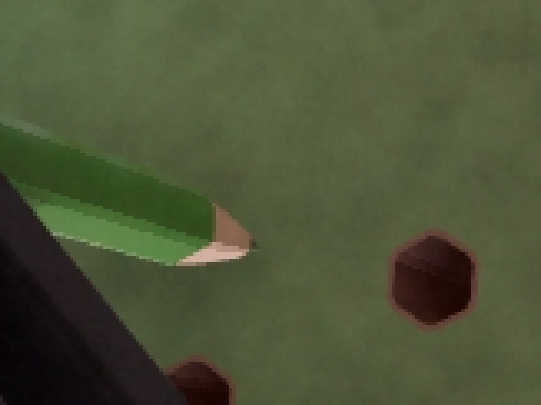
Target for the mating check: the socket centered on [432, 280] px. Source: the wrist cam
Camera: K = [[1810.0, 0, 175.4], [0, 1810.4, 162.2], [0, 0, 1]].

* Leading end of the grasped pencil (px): [256, 248]
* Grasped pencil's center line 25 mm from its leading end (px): [152, 215]
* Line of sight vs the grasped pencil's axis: 23.2 degrees
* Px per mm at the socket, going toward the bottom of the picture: 9.8
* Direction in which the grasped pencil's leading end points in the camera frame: [0.42, 0.16, 0.89]
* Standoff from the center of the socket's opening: 7 mm
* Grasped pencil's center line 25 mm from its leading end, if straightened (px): [150, 214]
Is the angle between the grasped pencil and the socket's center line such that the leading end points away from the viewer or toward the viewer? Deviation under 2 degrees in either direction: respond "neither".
neither
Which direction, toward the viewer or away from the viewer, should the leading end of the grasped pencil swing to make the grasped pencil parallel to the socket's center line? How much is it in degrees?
0.6 degrees toward
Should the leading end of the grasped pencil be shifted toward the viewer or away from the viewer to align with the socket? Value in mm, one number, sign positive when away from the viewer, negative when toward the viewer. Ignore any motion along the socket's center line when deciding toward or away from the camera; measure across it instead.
-17
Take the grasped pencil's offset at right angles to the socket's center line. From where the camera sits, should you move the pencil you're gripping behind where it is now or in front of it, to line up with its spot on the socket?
In front
